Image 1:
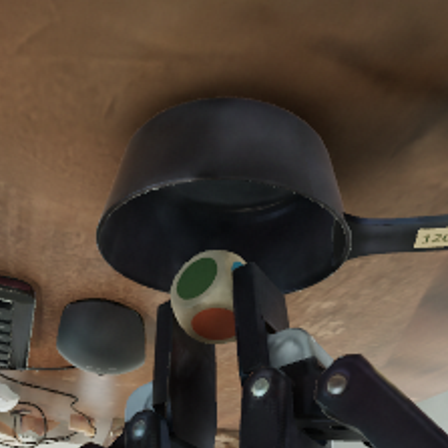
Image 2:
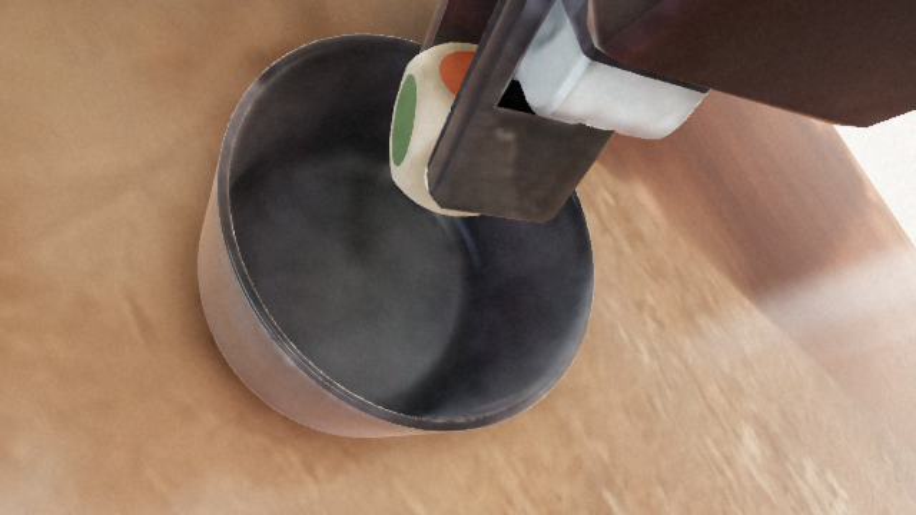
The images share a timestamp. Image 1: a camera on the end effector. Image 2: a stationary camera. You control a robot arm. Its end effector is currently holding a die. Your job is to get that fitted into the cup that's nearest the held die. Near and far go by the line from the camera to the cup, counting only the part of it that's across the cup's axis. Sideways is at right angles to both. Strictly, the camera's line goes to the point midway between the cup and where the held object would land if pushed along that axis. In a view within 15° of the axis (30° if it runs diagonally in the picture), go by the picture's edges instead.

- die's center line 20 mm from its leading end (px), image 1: (216, 321)
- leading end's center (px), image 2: (444, 174)
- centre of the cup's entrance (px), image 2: (435, 211)
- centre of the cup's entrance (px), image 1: (222, 250)
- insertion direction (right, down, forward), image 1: [0.06, -0.85, 0.52]
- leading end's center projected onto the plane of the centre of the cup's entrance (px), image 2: (416, 200)
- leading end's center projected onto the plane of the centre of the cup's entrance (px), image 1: (218, 244)
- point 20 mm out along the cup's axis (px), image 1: (220, 305)

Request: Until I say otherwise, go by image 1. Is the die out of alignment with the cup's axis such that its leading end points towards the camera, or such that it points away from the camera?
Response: away

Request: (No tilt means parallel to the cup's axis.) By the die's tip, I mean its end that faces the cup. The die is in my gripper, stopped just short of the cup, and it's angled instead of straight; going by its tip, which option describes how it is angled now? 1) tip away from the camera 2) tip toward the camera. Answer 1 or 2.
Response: 1
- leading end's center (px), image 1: (217, 272)

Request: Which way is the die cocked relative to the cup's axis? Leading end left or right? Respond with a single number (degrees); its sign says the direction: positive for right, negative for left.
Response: -1

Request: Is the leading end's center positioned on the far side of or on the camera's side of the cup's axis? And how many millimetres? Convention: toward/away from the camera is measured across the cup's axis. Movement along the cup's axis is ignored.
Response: camera's side, 4.1 mm
